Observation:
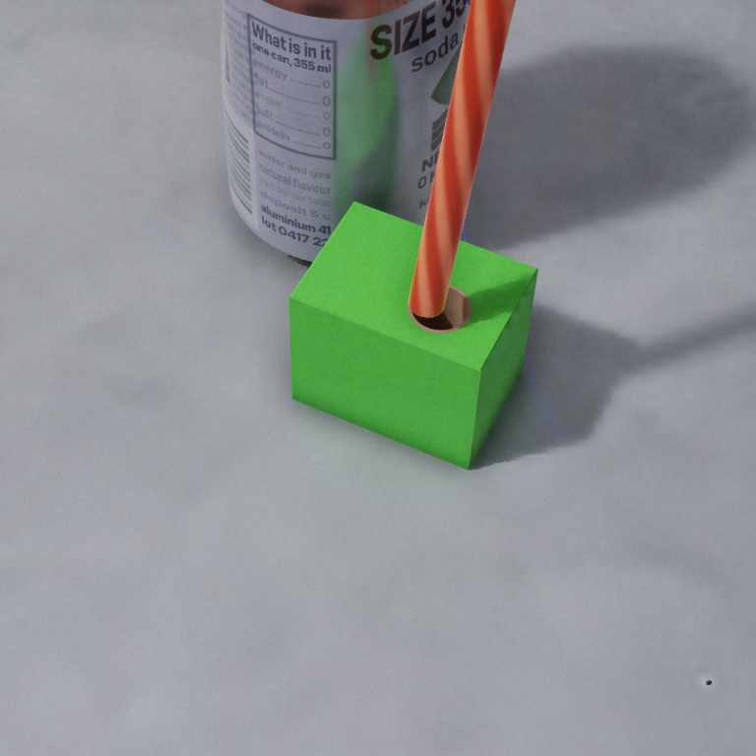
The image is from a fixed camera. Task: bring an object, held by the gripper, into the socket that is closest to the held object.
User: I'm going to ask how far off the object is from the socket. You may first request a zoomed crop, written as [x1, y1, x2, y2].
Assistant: [320, 210, 510, 400]
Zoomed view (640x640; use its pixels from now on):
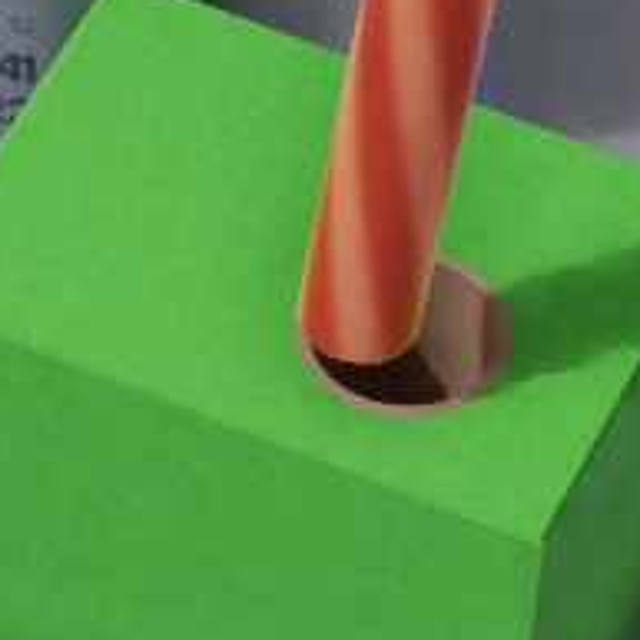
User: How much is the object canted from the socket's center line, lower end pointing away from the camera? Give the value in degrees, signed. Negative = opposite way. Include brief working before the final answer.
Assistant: If it were straight, the object would be seen about 40° from end-on
It's seen about 48° from end-on
Its tail end leans 48 - 40 = 8° further from the camera, so its lower end points nearer to the camera
=> -8
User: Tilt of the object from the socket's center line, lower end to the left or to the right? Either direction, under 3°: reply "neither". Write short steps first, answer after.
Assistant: Lower end at x=356, y=323
20 mm back along its center line: x=404, y=107
If it were straight, that would be at x=371, y=131
The difference has a component of 31.1 px to the right
At about 14.94 px/mm, that's 31.1 / 14.94 = 2.1 mm
Its tail end leans asin(2.1 / 20) = 6° that way, so its lower end points to the left
=> left
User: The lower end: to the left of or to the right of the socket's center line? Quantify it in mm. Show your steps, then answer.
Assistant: Lower end at x=356, y=323, socket at x=403, y=331
Gap along the axis ≈ 6.2 mm
Pushed straight in, it lands at x=352, y=380
Its miss has a component of 47.4 px to the left
Scale that way ≈ 14.09 px/mm
Offset = 47.4 / 14.09 = 3.4 mm
=> left, 3.4 mm
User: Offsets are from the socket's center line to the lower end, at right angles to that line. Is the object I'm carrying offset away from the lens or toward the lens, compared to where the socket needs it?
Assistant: It's offset toward the lens.
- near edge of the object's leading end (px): x=353, y=365
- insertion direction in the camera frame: [-0.03, 0.60, 0.80]
